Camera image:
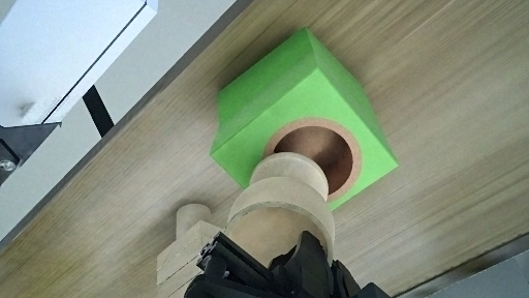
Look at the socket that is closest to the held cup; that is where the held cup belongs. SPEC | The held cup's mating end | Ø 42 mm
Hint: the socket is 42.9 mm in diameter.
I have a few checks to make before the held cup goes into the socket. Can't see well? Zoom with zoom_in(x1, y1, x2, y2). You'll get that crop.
zoom_in(200, 98, 400, 298)
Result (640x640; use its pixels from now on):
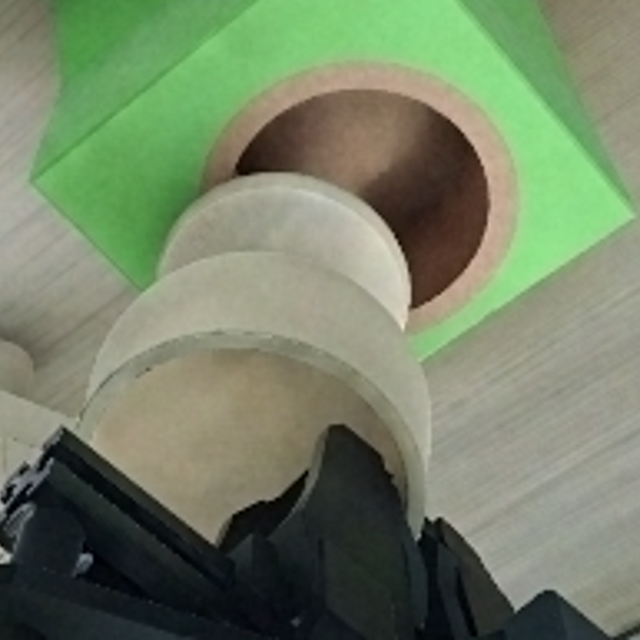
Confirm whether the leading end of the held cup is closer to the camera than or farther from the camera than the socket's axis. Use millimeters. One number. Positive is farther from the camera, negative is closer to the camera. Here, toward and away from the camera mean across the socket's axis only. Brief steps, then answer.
Leading end at (282, 287), socket at (357, 209)
Gap along the axis ≈ 4.3 mm
Pushed straight in, it lands at (282, 274)
Its miss has a component of 60.8 px farther from the camera
Scale that way ≈ 5.28 px/mm
Offset = 60.8 / 5.28 = 11.5 mm
Final answer: +11.5
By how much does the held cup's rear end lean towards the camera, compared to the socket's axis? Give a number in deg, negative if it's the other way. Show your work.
If it were straight, the held cup would be seen about 31° from end-on
It's seen about 28° from end-on
Its rear end leans 31 - 28 = 3° closer to the camera, so its leading end points farther from the camera
Final answer: +3
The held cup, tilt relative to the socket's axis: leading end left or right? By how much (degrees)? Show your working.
Leading end at (282, 287)
50 mm back along its center line: (251, 461)
If it were straight, that would be at (284, 478)
The difference has a component of 31.5 px left
At about 7.51 px/mm, that's 31.5 / 7.51 = 4.2 mm
Its rear end leans asin(4.2 / 50) = 5° that way, so its leading end points right
Final answer: right, 5°
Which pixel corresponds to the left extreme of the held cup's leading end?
(157, 289)
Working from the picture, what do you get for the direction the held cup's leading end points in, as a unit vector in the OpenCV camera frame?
[0.13, -0.38, 0.92]
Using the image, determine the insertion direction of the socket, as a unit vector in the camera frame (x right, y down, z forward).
[0.04, -0.43, 0.90]
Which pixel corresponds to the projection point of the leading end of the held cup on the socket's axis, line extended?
(358, 221)
